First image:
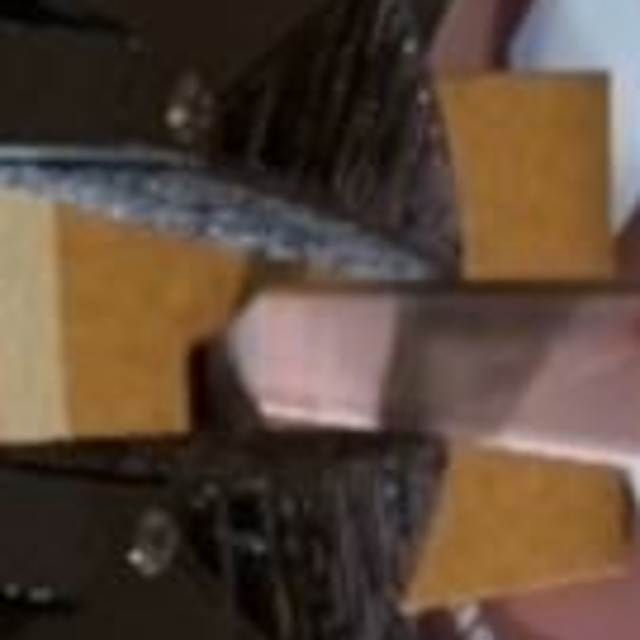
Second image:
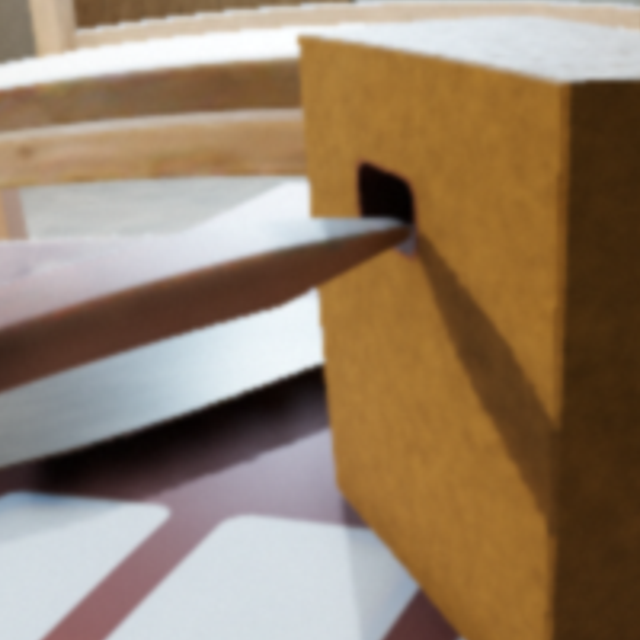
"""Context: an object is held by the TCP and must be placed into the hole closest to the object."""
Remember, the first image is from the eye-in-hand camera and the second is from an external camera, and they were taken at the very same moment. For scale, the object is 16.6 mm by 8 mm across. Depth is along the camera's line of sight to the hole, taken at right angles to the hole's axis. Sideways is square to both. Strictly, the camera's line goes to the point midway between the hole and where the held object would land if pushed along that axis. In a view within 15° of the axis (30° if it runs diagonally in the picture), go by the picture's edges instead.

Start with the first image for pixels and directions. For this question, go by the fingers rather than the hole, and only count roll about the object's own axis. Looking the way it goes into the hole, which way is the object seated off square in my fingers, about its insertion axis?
Counterclockwise
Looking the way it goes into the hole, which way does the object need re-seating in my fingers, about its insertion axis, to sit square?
Clockwise
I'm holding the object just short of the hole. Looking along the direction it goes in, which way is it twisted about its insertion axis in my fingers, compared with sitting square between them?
Counterclockwise
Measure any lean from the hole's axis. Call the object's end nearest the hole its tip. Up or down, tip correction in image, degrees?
Up 4.5°
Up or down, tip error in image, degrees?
Down 4.5°
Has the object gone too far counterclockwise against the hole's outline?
No
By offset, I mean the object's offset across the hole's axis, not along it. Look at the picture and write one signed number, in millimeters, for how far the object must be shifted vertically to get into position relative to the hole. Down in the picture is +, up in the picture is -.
+8 mm
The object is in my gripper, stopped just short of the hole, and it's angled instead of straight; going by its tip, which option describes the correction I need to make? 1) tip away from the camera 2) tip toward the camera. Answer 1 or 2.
2
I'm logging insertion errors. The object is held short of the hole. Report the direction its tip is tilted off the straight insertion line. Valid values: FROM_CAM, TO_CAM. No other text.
FROM_CAM
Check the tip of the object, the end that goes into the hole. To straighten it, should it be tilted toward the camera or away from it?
Toward the camera
